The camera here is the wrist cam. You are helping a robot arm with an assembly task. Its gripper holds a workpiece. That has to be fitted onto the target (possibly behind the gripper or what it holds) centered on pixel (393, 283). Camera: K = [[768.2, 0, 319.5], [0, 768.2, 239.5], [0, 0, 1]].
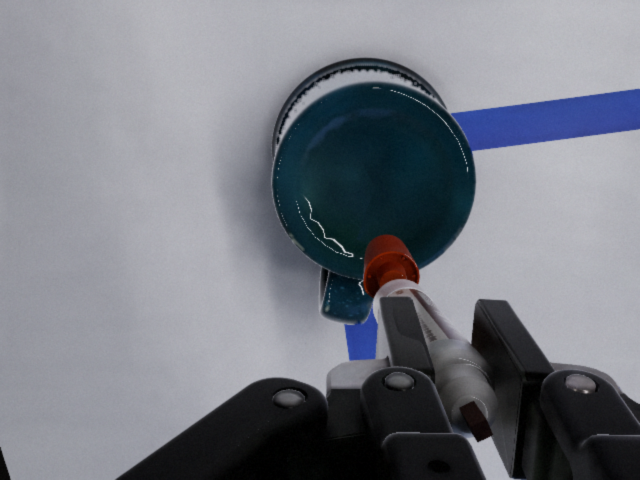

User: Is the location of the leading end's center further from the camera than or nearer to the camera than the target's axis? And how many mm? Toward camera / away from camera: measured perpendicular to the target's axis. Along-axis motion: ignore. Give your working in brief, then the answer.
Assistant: Leading end at (400, 306), target at (393, 283)
Gap along the axis ≈ 3.9 mm
Pushed straight on, it lands at (399, 301)
Its miss has a component of 18.4 px further from the camera
Scale that way ≈ 2.87 px/mm
Offset = 18.4 / 2.87 = 6.4 mm
=> 6.4 mm further

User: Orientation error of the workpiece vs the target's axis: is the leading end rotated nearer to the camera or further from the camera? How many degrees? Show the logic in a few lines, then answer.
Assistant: Leading end at (400, 306)
50 mm back along its center line: (425, 343)
If it were straight, that would be at (420, 384)
The difference has a component of 36.0 px nearer to the camera
At about 3.5 px/mm, that's 36.0 / 3.5 = 10.3 mm
Its tail end leans asin(10.3 / 50) = 12° that way, so its leading end points further from the camera
=> 12° further

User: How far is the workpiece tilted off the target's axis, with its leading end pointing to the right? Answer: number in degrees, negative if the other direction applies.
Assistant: -4

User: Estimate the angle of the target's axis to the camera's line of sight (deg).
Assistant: 23

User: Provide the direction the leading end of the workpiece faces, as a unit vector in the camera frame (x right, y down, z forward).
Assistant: [-0.02, -0.10, 0.99]

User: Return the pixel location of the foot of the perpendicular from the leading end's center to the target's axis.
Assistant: (394, 288)

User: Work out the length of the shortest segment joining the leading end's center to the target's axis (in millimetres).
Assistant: 6.4
